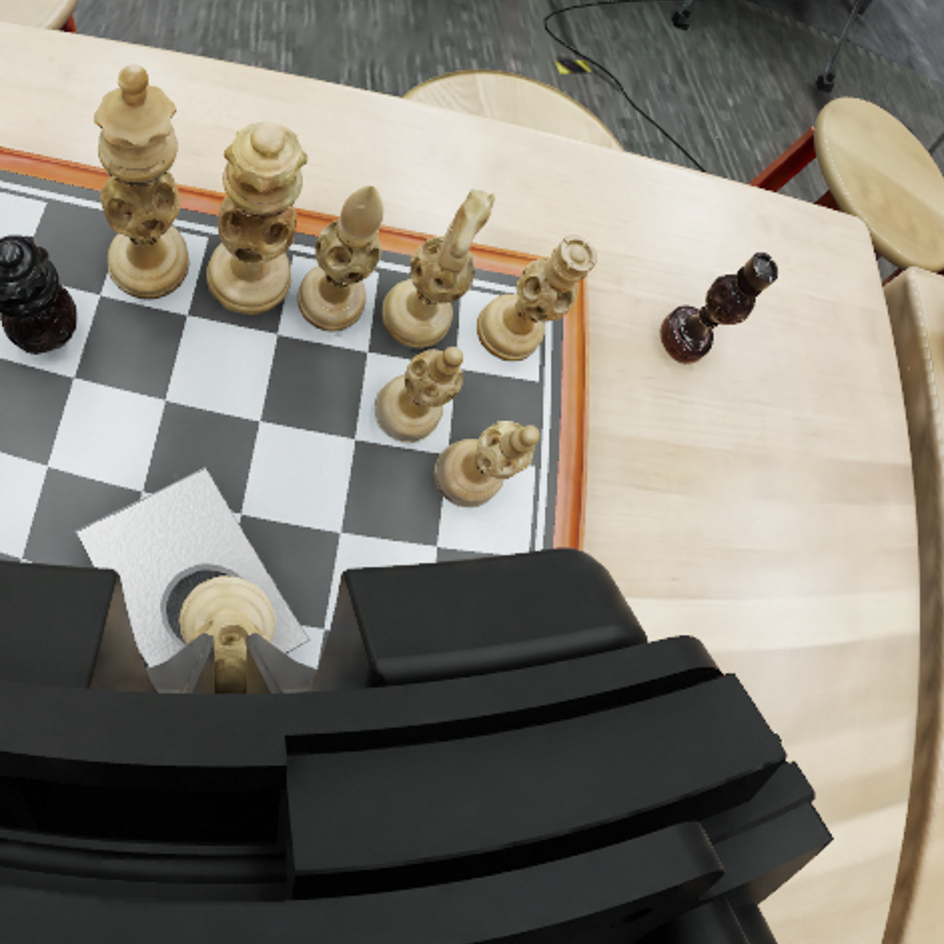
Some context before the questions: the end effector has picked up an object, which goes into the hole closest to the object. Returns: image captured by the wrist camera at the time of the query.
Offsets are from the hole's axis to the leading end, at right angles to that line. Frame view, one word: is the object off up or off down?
down
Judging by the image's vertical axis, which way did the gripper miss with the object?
Down
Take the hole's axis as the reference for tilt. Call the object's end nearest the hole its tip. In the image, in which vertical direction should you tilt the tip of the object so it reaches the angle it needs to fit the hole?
Down
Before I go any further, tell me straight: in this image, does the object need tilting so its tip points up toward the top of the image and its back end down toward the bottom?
No
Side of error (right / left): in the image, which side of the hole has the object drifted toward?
Right
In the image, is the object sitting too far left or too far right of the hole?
Right
